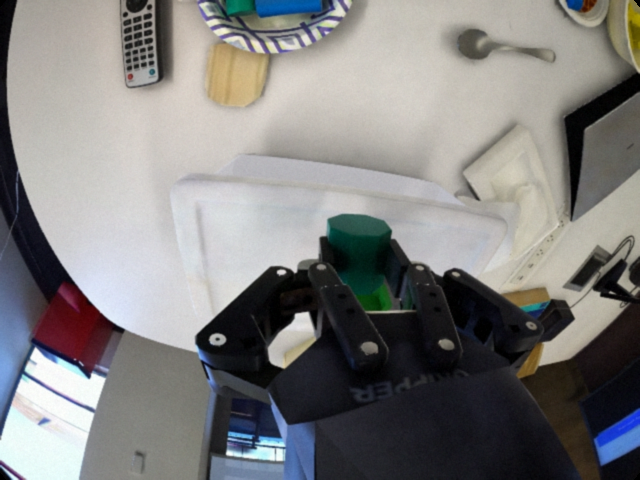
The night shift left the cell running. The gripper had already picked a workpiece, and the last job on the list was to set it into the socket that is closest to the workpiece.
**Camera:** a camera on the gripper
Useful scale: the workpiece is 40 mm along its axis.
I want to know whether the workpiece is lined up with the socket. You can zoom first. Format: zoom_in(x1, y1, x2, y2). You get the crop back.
zoom_in(280, 220, 430, 370)
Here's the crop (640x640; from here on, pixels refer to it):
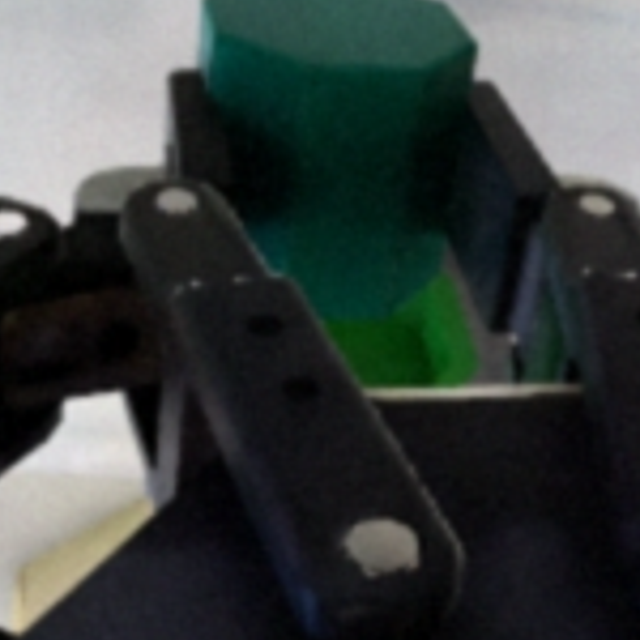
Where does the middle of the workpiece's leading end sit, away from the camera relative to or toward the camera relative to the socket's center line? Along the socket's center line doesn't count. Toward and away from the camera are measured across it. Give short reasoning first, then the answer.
Leading end at [311, 253], socket at [325, 332]
Gap along the axis ≈ 14.6 mm
Pushed straight in, it lands at [306, 313]
Its miss has a component of 17.9 px away from the camera
Scale that way ≈ 4.67 px/mm
Offset = 17.9 / 4.67 = 3.8 mm
Final answer: Away
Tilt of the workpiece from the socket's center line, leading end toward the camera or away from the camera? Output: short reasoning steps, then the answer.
If it were straight, the workpiece would be seen about 43° from end-on
It's seen about 58° from end-on
Its back end leans 58 - 43 = 15° away from the camera, so its leading end points toward the camera
Final answer: Toward
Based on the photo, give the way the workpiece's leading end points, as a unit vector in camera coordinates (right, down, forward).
[-0.05, 0.91, 0.41]
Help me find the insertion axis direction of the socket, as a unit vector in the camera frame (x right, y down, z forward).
[0.03, 0.78, 0.63]
